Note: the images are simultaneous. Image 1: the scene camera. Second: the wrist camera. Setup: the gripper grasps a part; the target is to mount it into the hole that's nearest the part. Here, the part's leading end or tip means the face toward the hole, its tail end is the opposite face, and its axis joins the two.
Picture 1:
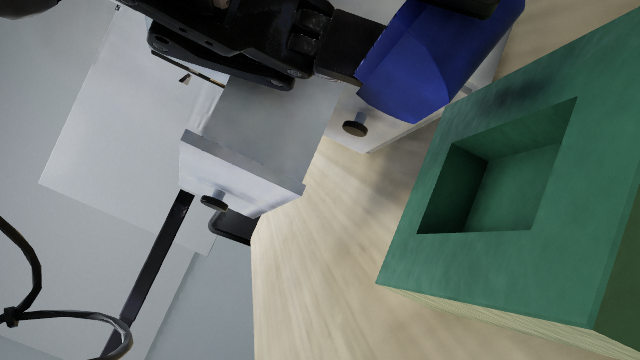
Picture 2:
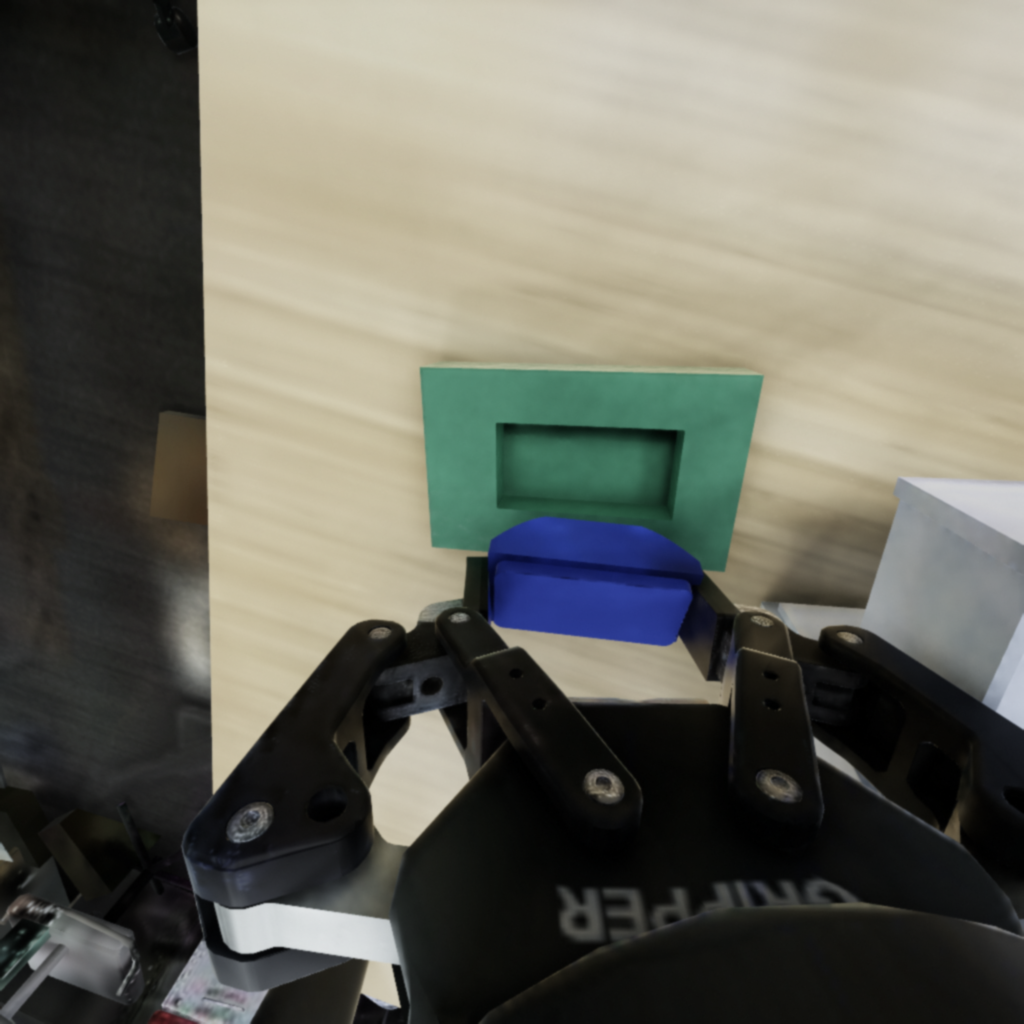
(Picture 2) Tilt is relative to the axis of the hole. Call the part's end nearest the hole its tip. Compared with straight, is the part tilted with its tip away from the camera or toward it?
It's tilted with its tip toward the camera.

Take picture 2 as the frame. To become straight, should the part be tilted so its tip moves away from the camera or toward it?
It should be tilted so its tip moves away from the camera.

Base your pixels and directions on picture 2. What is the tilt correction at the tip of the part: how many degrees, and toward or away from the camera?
16° away from the camera

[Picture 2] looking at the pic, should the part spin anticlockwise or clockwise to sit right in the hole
anticlockwise

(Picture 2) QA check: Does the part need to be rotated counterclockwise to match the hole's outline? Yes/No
Yes

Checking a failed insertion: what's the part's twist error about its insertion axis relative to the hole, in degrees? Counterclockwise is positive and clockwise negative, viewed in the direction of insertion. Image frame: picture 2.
-5°

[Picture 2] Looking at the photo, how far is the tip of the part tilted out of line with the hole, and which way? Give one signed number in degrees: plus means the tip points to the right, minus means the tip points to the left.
-4°

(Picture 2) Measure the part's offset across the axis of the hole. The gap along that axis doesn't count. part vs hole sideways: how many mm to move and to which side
3 mm, left

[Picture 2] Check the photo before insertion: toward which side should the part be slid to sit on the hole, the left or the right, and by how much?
The left, 3 mm

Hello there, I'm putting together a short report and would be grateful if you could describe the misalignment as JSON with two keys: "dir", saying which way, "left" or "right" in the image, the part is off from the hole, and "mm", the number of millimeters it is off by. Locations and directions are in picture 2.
{"dir": "right", "mm": 3}

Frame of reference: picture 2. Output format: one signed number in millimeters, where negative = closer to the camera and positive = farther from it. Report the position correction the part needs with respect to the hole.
-26

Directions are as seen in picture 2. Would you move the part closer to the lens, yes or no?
Yes
